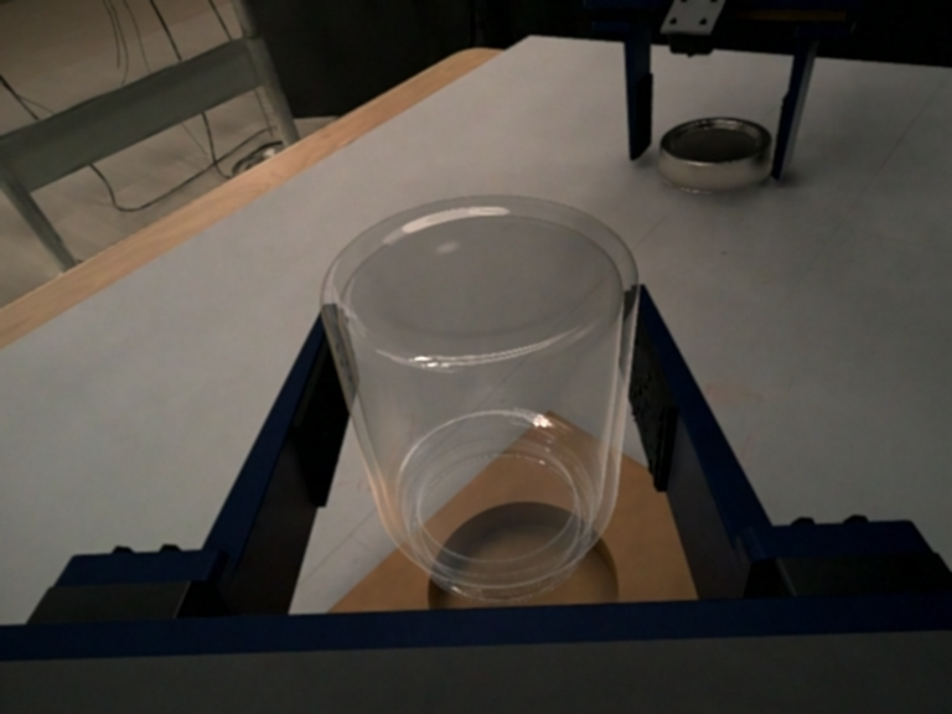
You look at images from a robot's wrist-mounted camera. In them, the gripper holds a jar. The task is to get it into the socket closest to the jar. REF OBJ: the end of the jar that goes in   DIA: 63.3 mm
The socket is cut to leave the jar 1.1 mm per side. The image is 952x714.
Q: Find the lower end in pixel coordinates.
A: (499, 521)
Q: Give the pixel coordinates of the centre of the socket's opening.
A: (521, 582)
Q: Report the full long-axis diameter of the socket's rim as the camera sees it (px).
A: 192
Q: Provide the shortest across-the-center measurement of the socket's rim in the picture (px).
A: 179
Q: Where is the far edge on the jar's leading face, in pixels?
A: (483, 454)
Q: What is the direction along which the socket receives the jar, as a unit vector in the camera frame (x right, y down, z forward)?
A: [0.16, 0.73, 0.67]
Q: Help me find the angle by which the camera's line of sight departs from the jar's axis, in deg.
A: 35
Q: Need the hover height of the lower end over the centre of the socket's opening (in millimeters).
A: 19.7
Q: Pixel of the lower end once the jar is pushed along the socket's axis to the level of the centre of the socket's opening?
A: (507, 552)
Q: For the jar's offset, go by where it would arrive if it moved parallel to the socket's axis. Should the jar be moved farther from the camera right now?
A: No
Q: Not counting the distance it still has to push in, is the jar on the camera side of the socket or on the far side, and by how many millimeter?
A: On the far side, 12.5 mm.
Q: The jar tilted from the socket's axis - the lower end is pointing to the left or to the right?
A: left
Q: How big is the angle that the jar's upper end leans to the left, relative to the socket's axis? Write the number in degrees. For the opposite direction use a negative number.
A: -5
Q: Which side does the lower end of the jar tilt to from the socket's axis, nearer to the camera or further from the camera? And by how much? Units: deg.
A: 1 degree nearer
